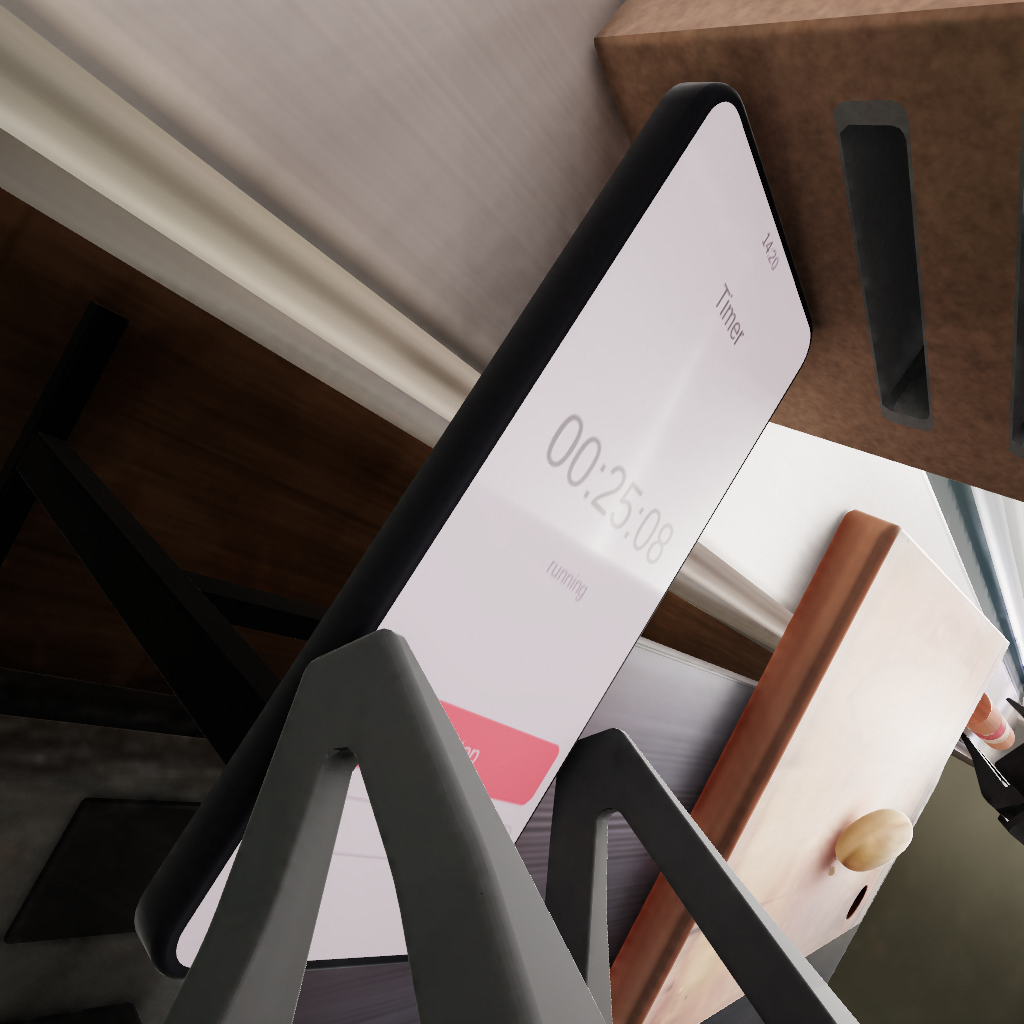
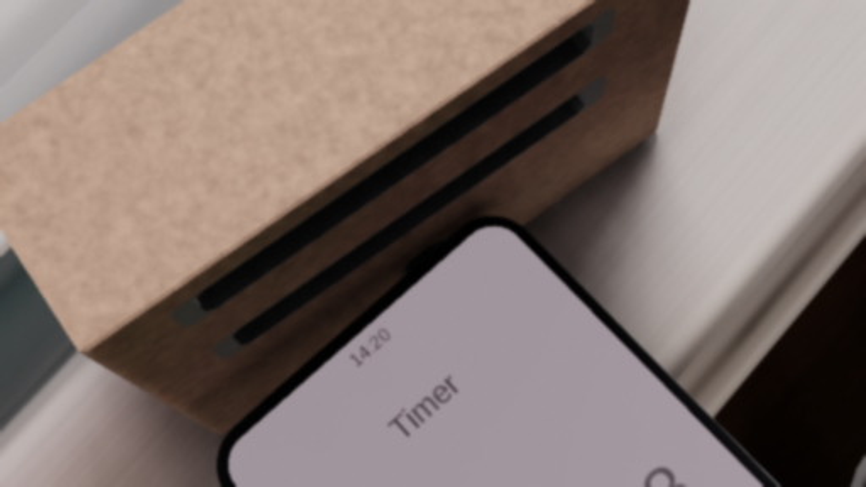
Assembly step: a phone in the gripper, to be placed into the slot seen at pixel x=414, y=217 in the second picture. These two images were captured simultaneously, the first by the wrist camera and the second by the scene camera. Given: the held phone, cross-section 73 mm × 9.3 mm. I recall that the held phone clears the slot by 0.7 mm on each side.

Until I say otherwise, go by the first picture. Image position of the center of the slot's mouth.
(891, 297)

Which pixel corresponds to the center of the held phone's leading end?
(764, 221)

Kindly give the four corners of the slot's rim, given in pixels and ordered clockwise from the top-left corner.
(838, 124), (905, 125), (930, 421), (883, 408)

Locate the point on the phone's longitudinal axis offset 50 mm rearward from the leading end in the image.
(628, 439)

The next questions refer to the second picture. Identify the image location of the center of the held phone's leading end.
(350, 329)

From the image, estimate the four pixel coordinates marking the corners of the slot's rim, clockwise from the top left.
(230, 335), (587, 86), (584, 108), (243, 347)

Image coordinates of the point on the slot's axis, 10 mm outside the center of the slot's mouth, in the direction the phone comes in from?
(447, 262)

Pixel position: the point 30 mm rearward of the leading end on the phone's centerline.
(458, 447)

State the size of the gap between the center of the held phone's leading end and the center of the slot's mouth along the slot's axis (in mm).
4.8 mm

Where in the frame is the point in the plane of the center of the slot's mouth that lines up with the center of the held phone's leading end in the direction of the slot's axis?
(336, 308)

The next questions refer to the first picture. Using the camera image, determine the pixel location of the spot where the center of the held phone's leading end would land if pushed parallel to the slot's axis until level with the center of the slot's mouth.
(777, 203)

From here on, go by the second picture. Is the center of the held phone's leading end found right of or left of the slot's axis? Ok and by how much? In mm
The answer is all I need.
left, 21.0 mm

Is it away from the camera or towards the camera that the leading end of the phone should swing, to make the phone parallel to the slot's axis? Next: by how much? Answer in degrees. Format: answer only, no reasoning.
towards, 0.9°

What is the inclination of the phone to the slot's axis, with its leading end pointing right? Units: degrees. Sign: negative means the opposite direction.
-7.0

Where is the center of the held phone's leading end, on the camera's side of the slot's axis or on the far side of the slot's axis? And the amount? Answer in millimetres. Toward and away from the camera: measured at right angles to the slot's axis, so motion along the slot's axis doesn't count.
far side, 19.1 mm

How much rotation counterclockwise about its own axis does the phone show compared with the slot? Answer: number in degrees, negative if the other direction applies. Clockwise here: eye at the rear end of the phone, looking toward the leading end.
-2.0

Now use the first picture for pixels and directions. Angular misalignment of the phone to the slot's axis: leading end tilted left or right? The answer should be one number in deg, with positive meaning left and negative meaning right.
4.9

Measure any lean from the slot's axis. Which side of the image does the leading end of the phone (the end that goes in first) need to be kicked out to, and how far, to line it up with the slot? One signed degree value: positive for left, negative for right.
-4.9°

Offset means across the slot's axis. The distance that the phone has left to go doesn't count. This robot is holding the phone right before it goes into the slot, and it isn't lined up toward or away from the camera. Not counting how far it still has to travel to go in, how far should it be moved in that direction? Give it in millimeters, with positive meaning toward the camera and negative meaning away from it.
-4.8 mm
